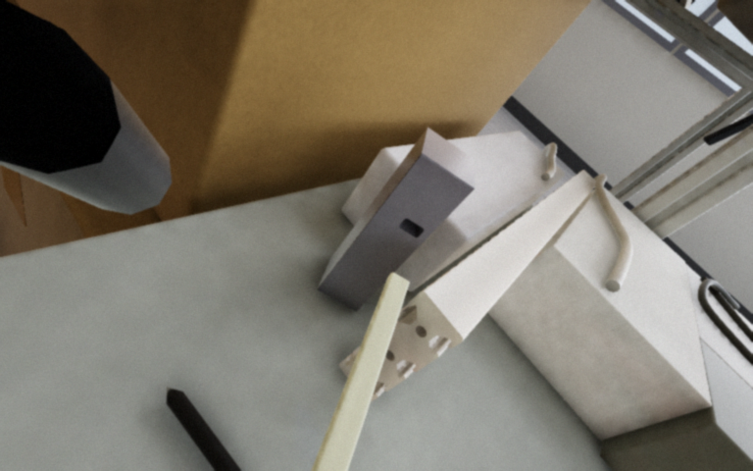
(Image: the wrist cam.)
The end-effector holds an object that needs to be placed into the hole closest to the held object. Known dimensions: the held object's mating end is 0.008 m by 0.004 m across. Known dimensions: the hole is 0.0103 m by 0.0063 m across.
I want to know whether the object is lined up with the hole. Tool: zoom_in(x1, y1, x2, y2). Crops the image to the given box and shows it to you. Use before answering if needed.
zoom_in(330, 170, 490, 330)
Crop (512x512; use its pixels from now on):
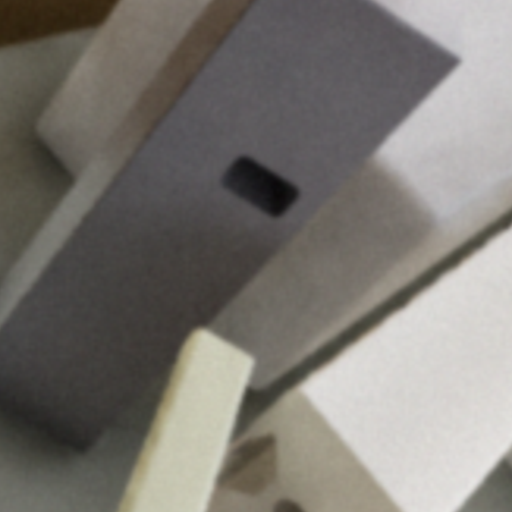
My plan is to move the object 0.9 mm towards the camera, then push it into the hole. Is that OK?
No. Tilt the object's rear end 6° right and 3° towards the camera, pivoting on its leading end. Turn it 5° clockwise, as seen from its rear end. Then make that move, and guide it straight in.
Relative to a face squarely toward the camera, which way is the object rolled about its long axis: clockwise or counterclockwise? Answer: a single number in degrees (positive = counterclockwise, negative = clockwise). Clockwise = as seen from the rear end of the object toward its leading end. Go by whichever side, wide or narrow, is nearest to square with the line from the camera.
-14
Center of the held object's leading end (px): (220, 348)
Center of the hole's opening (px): (259, 187)
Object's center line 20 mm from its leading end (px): (172, 482)
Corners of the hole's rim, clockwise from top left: (241, 152), (303, 191), (277, 220), (216, 182)
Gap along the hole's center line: 31.5 mm
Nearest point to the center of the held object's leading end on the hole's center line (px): (227, 344)
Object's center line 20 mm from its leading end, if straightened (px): (192, 481)
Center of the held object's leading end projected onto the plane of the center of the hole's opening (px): (254, 191)
